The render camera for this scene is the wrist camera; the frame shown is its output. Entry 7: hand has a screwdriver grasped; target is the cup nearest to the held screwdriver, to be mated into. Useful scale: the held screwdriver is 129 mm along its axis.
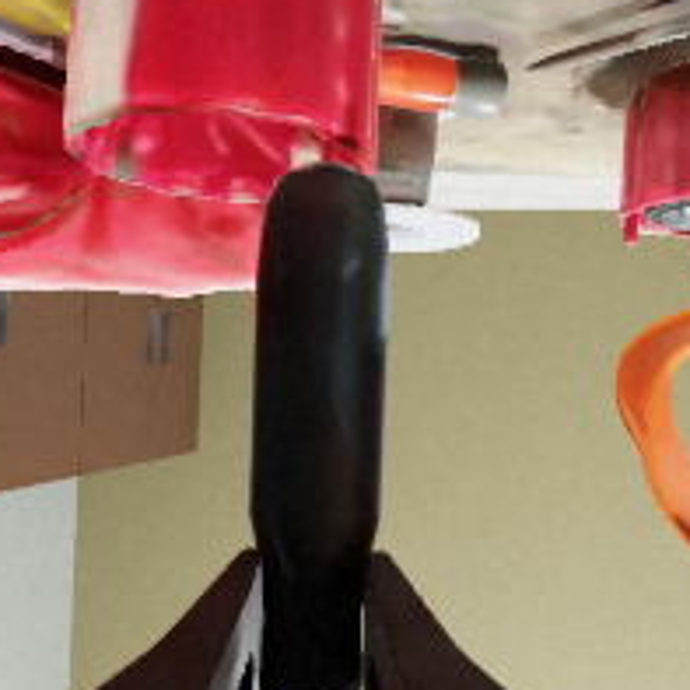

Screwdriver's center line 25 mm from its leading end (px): [322, 330]
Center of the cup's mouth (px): [224, 163]
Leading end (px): [326, 170]
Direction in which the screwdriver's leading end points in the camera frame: [0.03, -1.00, 0.02]
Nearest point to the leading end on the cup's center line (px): [223, 180]
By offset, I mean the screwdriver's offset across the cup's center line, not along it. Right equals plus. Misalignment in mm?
16.4 mm
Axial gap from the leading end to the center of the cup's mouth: 2.8 mm
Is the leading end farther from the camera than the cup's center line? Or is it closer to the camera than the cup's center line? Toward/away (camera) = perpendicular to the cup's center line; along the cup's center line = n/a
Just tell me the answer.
Closer
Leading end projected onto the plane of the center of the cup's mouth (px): [327, 152]
